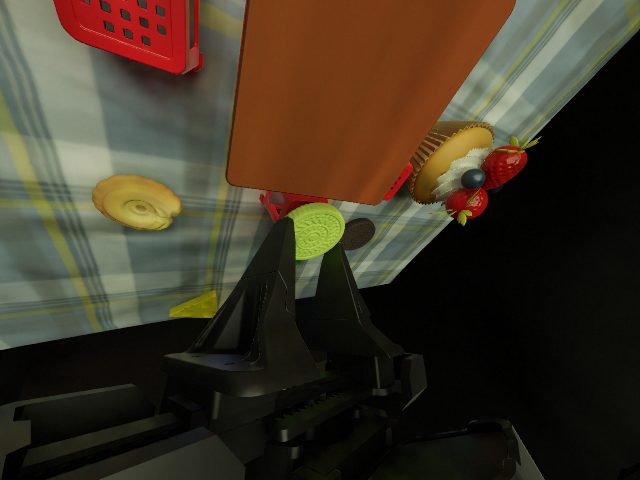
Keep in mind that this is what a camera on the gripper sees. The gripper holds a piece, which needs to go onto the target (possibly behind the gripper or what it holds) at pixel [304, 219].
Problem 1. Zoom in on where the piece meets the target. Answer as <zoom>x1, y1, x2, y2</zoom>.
<zoom>270, 190, 370, 290</zoom>
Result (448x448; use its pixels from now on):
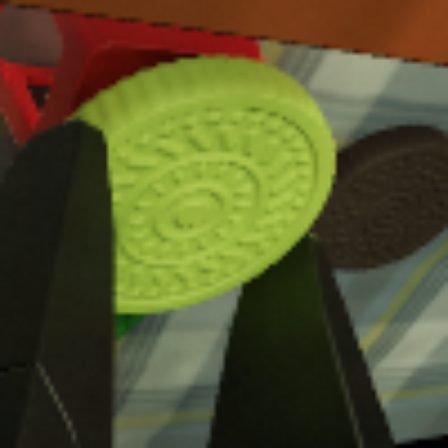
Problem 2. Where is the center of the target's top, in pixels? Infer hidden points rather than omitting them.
[154, 129]
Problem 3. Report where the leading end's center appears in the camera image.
[175, 177]
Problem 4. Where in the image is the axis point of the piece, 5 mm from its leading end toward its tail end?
[186, 202]
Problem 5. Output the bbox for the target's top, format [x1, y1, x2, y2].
[34, 38, 277, 202]
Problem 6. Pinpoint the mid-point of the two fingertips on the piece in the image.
[178, 189]
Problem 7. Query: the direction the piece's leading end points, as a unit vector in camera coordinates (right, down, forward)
[-0.35, -0.73, 0.59]
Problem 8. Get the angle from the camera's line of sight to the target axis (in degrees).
46
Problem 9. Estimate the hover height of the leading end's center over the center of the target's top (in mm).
8.4
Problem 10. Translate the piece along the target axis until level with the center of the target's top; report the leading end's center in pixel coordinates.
[157, 138]
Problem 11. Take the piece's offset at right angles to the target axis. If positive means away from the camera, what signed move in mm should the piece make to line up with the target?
-1.8 mm
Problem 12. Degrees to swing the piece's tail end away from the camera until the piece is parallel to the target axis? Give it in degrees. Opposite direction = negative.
-1
